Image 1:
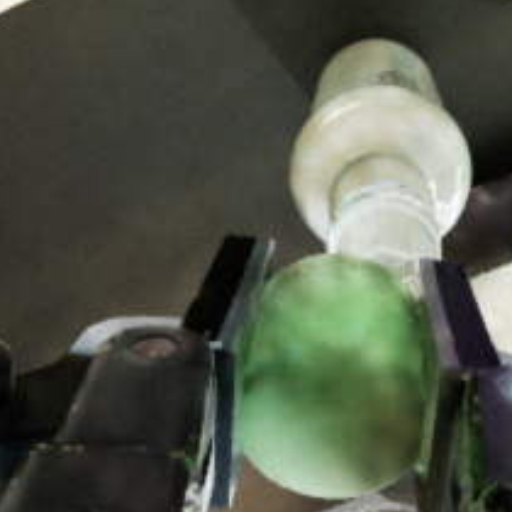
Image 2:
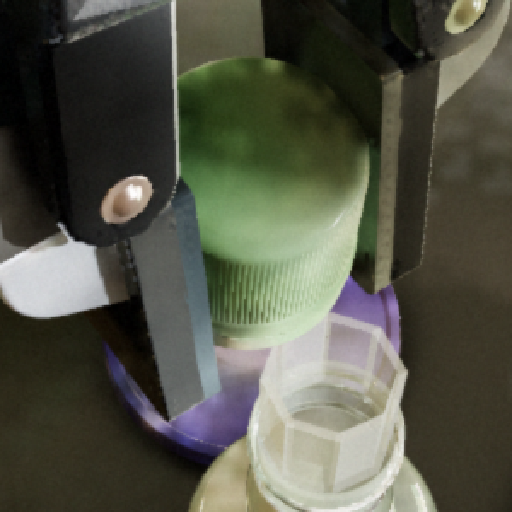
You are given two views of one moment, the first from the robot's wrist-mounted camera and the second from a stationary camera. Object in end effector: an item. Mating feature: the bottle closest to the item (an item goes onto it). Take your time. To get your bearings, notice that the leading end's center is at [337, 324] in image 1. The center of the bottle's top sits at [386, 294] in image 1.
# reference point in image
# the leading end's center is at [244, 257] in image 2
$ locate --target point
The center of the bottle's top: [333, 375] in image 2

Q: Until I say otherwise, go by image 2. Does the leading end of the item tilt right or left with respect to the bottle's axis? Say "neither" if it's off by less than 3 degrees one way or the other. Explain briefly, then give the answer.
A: Leading end at [244, 257]
20 mm back along its center line: [249, 165]
If it were straight, that would be at [242, 154]
The difference has a component of 7.7 px right
At about 9.44 px/mm, that's 7.7 / 9.44 = 0.8 mm
Its back end leans asin(0.8 / 20) = 2° that way, so its leading end points left
So: neither

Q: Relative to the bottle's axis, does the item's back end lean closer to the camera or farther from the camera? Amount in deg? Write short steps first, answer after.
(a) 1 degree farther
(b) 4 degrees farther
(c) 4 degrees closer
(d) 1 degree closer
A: If it were straight, the item would be seen about 33° from end-on
It's seen about 29° from end-on
Its back end leans 33 - 29 = 4° closer to the camera, so its leading end points farther from the camera
So: c

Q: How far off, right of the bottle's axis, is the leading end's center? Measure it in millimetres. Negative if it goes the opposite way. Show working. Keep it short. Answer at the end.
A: Leading end at [244, 257], bottle at [333, 375]
Gap along the axis ≈ 27.3 mm
Pushed straight on, it lands at [245, 362]
Its miss has a component of 89.0 px left
Scale that way ≈ 7.1 px/mm
Offset = 89.0 / 7.1 = 12.5 mm
So: -12.5

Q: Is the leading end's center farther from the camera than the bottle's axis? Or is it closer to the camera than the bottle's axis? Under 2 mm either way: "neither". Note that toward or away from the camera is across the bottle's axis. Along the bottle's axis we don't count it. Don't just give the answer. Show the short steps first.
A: Image 2: leading end at [244, 257], bottle at [333, 375]
Image 1: leading end at [337, 324], bottle at [386, 294]
Let g be the gap along the axis, d the offset away from image 2's camera, and s the offset to the right in image 2
s ≈ -12.5 mm
In image 2 it looks 12.8 mm out along the axis: 0.46 g + 0.88 d + 0.07 s = 12.8
In image 1 it looks 4.1 mm out along the axis: 0.48 g - 0.59 d + 0.65 s = 4.1
Solving: g = 27.1 mm, d = 1.4 mm
So: neither

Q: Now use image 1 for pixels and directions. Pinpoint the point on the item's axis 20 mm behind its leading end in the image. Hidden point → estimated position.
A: [330, 414]

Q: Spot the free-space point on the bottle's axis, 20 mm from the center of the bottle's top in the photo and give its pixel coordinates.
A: [389, 353]

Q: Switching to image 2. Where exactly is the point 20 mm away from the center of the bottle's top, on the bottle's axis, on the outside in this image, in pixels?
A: [343, 302]

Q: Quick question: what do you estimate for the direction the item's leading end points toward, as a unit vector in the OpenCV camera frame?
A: [-0.02, 0.37, 0.93]

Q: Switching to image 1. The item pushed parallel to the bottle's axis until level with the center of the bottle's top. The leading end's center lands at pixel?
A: [342, 248]
